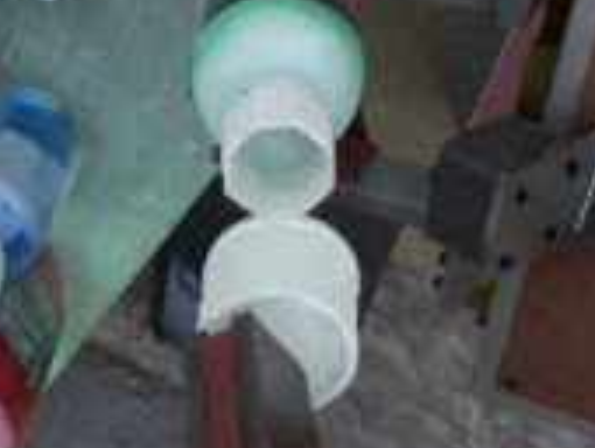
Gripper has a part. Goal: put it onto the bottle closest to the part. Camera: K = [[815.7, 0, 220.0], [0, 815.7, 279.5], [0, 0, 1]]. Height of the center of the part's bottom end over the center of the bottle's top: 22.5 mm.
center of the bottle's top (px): (278, 171)
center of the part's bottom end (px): (281, 275)
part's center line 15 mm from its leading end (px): (277, 320)
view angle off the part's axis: 35°
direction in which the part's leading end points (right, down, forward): [0.10, -0.57, 0.82]
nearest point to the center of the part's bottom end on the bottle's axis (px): (279, 230)
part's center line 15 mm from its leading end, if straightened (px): (282, 324)
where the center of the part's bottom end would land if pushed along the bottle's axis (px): (279, 213)
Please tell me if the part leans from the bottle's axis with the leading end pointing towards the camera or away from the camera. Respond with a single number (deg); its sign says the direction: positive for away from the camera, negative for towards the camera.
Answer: 4
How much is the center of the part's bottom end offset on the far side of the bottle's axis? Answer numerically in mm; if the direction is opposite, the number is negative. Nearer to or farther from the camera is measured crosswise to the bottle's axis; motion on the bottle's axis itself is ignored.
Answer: 11.1
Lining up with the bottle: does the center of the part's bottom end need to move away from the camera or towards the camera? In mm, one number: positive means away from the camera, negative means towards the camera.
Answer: -11.1
